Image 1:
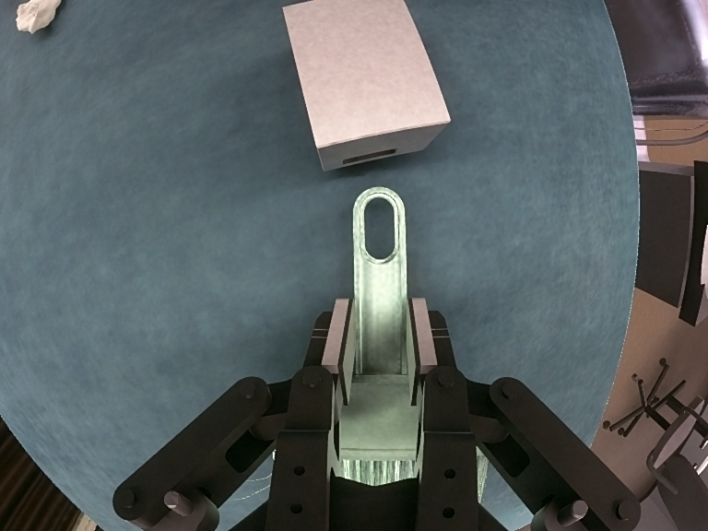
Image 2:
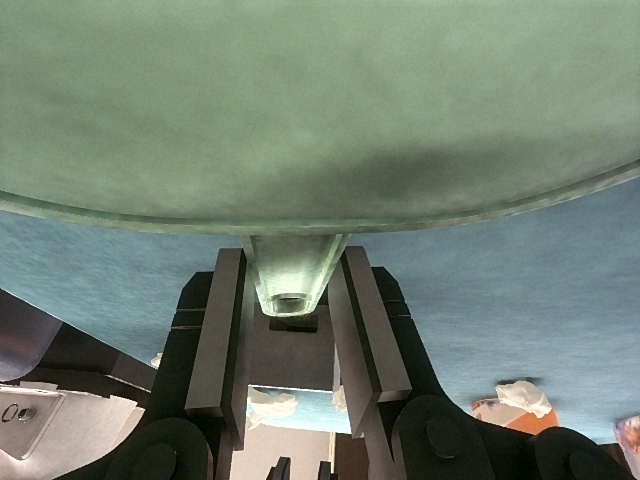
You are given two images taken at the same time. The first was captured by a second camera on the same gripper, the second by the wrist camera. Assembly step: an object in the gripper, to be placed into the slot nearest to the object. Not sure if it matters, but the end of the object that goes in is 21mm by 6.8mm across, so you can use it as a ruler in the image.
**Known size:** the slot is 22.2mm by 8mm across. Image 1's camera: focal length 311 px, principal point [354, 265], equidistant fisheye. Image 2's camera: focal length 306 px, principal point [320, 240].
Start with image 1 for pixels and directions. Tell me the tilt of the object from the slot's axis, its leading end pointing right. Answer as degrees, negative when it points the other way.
13

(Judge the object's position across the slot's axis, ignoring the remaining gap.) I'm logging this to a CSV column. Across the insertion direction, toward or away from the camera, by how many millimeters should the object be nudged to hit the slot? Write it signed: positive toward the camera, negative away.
3.5

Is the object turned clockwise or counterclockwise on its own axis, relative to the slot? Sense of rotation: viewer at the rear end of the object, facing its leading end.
Counterclockwise
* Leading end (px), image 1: [378, 187]
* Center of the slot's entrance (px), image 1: [370, 156]
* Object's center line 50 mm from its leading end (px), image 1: [380, 309]
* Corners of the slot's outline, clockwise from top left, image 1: [342, 159], [398, 147], [395, 153], [342, 164]
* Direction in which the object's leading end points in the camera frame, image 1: [-0.03, -0.99, -0.12]
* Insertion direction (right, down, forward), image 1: [-0.24, -0.96, -0.10]
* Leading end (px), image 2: [288, 308]
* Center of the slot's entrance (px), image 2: [293, 322]
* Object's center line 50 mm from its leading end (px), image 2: [292, 267]
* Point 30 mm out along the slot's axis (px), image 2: [278, 308]
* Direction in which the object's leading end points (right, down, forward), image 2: [-0.12, 0.43, 0.90]
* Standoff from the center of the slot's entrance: 12.6 mm
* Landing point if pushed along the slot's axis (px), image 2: [293, 314]
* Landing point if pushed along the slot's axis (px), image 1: [370, 158]

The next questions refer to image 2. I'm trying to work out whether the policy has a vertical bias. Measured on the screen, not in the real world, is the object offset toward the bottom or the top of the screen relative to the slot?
Top

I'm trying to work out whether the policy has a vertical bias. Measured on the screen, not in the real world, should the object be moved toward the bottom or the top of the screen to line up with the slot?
Bottom
